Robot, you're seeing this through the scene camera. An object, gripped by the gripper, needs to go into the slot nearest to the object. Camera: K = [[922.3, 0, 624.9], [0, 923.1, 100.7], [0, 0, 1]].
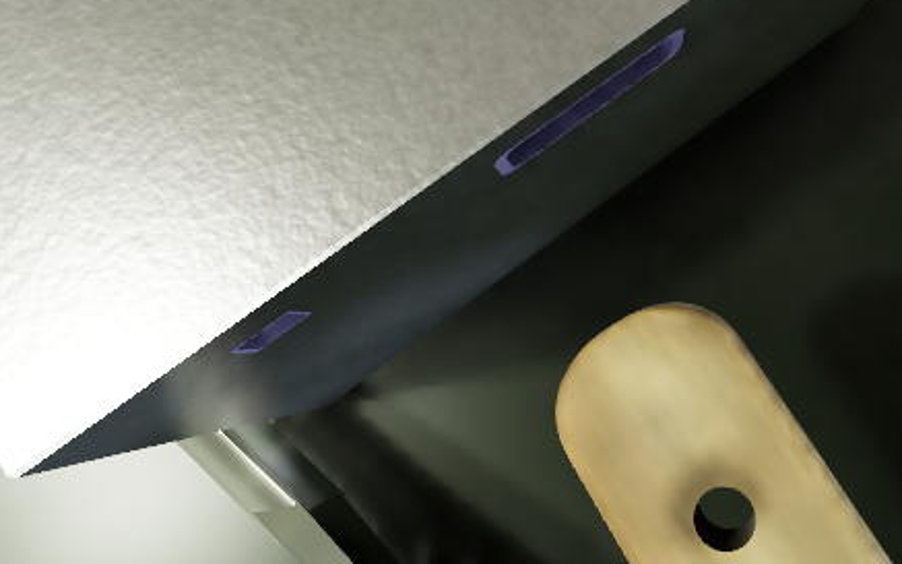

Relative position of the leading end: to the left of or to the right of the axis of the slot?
left

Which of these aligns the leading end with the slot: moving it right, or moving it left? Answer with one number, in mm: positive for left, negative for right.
-12.9

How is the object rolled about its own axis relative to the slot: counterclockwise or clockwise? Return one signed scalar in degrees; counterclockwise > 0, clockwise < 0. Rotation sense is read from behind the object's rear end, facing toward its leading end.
10

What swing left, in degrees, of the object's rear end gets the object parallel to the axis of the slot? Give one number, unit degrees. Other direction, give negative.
-3

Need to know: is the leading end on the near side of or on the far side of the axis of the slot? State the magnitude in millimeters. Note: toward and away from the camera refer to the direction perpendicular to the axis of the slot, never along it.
near side, 1.2 mm

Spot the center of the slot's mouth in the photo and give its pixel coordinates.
(592, 102)

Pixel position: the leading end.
(611, 325)

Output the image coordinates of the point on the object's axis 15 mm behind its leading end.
(689, 449)

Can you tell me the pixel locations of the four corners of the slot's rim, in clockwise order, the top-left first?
(504, 155), (674, 33), (670, 56), (513, 169)

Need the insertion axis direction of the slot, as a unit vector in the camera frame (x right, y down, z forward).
[-0.60, -0.78, 0.20]

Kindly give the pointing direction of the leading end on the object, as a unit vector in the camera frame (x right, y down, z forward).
[-0.55, -0.81, 0.19]

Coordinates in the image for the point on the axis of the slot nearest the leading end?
(706, 253)

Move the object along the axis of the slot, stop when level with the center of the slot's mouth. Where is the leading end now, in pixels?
(498, 168)
